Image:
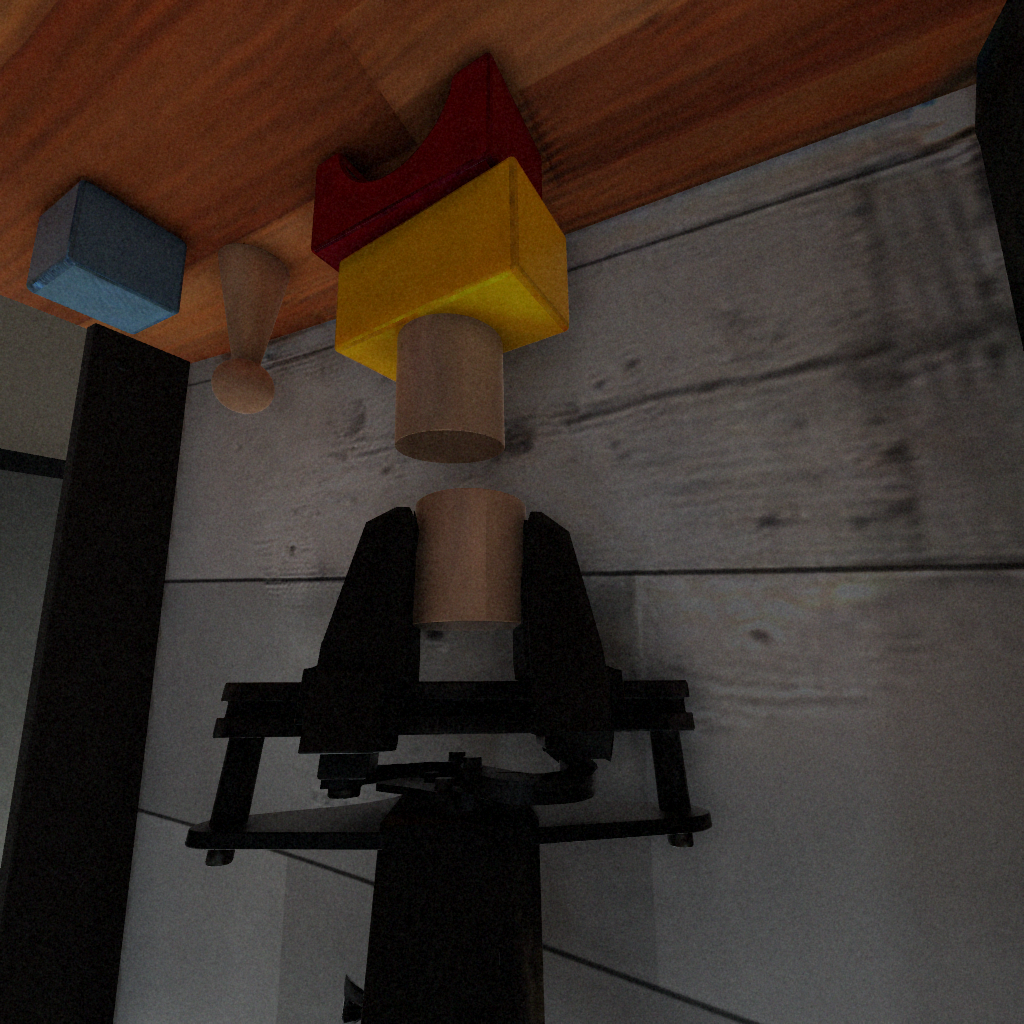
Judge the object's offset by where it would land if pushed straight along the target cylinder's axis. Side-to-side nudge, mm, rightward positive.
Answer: -6 mm
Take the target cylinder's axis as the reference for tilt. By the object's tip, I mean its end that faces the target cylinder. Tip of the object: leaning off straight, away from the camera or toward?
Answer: Away
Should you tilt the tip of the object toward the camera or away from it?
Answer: toward
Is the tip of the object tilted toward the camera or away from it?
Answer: away
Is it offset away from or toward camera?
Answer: Away
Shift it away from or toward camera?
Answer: Toward
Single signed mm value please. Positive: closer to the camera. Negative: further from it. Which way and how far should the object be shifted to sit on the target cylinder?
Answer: 2
